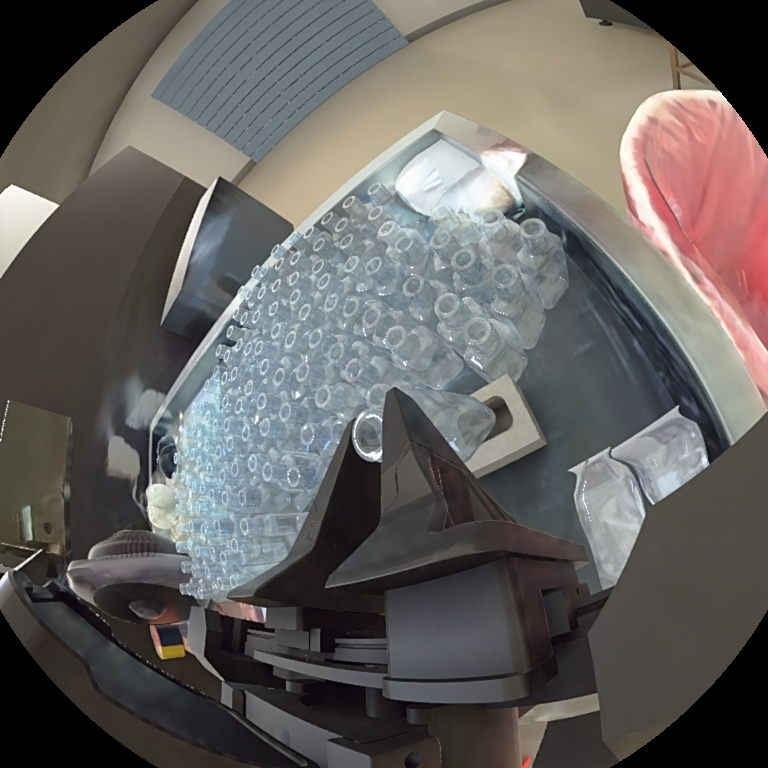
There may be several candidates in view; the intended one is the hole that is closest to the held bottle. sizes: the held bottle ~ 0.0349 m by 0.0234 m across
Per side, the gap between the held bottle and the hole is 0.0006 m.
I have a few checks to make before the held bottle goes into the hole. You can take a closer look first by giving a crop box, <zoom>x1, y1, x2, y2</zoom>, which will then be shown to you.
<zoom>330, 310, 550, 530</zoom>
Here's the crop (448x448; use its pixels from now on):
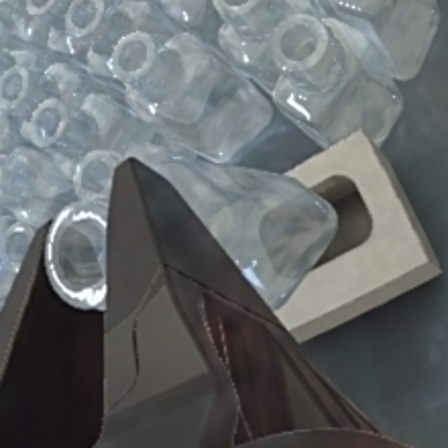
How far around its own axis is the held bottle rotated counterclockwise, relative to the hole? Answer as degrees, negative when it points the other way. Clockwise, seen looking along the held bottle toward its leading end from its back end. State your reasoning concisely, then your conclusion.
Across its leading end, its midline runs from (247, 292) to (316, 193)
Matched to the hole, that would run from (232, 271) to (333, 214)
So it's rolled about 26° counterclockwise
Answer: 26
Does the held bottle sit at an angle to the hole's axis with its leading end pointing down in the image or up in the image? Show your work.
Leading end at (281, 244)
50 mm back along its center line: (184, 250)
If it were straight, that would be at (197, 215)
The difference has a component of 36.8 px down in the image
At about 4.95 px/mm, that's 36.8 / 4.95 = 7.4 mm
Its back end leans asin(7.4 / 50) = 9° that way, so its leading end points up in the image
Answer: up
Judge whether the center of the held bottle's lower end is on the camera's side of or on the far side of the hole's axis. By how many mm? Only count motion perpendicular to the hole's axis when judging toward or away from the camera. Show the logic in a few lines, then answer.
Leading end at (281, 244), hole at (314, 227)
Gap along the axis ≈ 30.3 mm
Pushed straight in, it lands at (313, 255)
Its miss has a component of 9.8 px towards the camera
Scale that way ≈ 2.96 px/mm
Offset = 9.8 / 2.96 = 3.3 mm
Answer: 3.3 mm to the camera's side
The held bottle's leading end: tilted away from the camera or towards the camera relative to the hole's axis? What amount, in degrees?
0 deg
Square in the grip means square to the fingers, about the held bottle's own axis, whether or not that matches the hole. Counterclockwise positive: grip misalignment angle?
+23°
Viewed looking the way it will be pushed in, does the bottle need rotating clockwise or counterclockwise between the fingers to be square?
clockwise
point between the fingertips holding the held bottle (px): (103, 207)
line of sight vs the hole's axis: 19 deg
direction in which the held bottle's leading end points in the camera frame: [0.63, 0.10, 0.77]
